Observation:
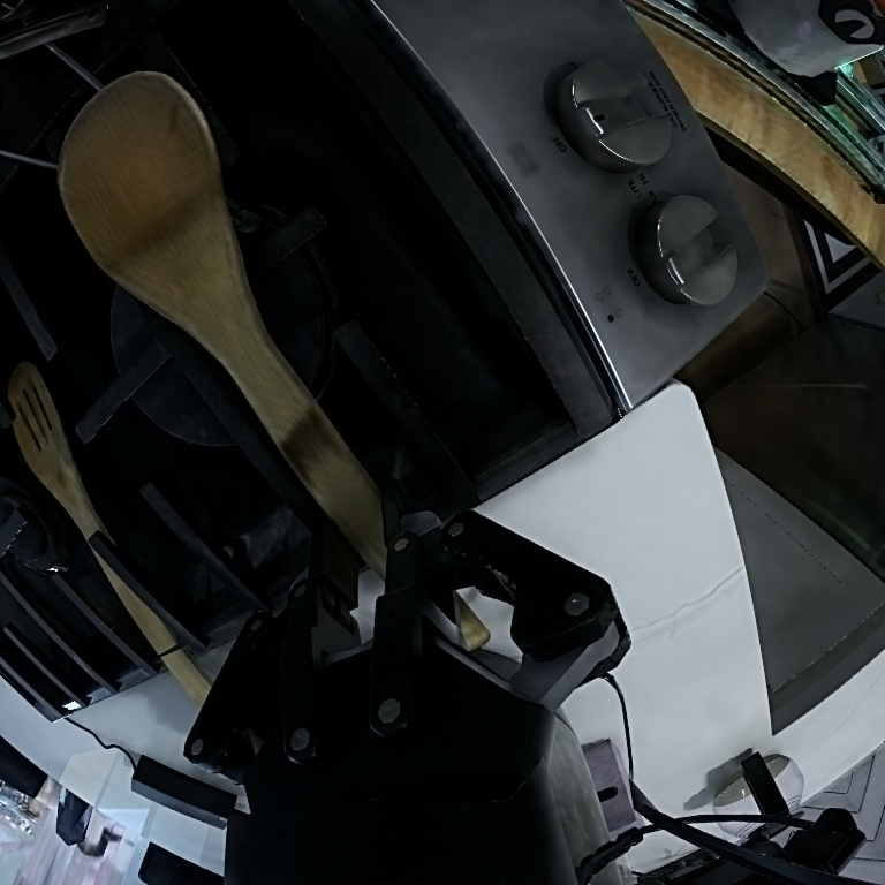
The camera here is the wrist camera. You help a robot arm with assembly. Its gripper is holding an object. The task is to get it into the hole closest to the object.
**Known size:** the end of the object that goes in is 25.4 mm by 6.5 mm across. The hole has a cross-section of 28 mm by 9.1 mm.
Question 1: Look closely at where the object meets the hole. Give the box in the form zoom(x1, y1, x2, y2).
zoom(360, 550, 670, 860)
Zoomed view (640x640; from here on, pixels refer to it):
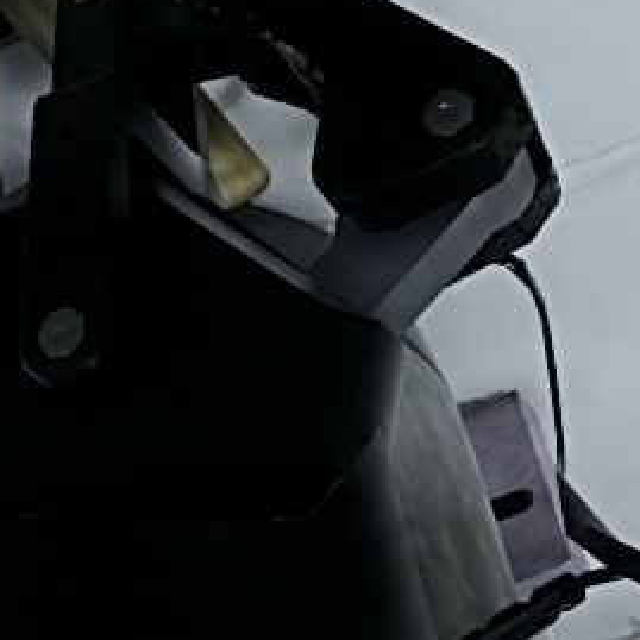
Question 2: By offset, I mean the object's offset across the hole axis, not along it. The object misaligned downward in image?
No
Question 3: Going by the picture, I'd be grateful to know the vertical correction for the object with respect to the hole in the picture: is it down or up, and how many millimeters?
Down, 22.4 mm
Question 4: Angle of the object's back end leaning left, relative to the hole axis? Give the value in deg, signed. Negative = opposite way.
-4
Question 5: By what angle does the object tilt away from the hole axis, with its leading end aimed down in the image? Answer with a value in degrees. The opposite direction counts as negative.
-4
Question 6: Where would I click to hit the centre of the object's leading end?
[229, 198]
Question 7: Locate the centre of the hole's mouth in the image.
[493, 511]
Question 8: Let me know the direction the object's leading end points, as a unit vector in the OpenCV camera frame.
[0.47, 0.78, 0.42]
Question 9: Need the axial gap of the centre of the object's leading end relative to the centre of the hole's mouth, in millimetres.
210.3 mm
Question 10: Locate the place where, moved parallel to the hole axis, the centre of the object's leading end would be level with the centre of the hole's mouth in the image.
[488, 462]
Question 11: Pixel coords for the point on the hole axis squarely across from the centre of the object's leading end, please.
[224, 270]
